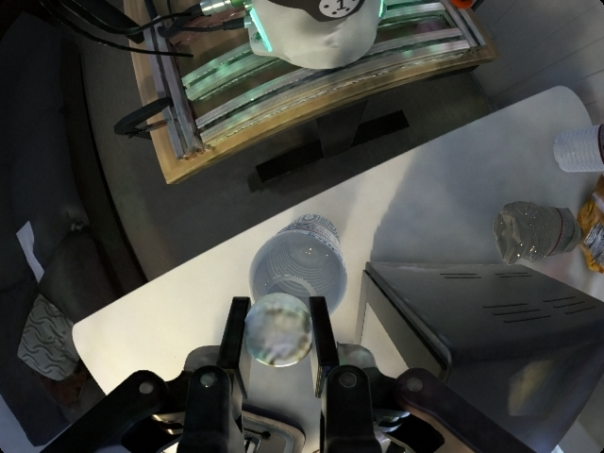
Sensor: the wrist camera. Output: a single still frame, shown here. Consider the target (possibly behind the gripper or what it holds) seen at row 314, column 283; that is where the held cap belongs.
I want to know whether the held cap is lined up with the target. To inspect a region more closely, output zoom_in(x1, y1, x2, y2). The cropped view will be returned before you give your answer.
zoom_in(230, 260, 340, 370)
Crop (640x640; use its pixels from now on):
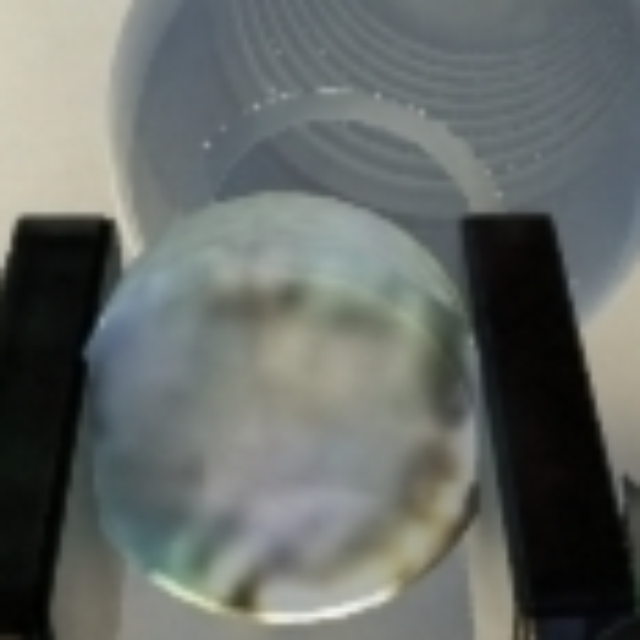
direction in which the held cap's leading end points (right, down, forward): [-0.07, 0.02, 1.00]
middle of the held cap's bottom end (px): [285, 373]

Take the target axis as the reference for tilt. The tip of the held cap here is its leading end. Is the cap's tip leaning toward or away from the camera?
It's leaning away from the camera.

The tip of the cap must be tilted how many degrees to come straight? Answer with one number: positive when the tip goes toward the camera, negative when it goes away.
+11°
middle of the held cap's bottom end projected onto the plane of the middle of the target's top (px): [317, 293]
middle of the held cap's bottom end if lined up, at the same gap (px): [281, 400]

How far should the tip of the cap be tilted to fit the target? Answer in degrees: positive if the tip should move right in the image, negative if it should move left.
+7°

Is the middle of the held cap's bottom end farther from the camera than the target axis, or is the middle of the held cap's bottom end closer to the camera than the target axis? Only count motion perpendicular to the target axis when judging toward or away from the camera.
closer

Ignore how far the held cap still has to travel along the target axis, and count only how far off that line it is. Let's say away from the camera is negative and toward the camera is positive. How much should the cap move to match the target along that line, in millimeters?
-2 mm
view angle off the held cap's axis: 21°
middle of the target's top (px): [313, 318]
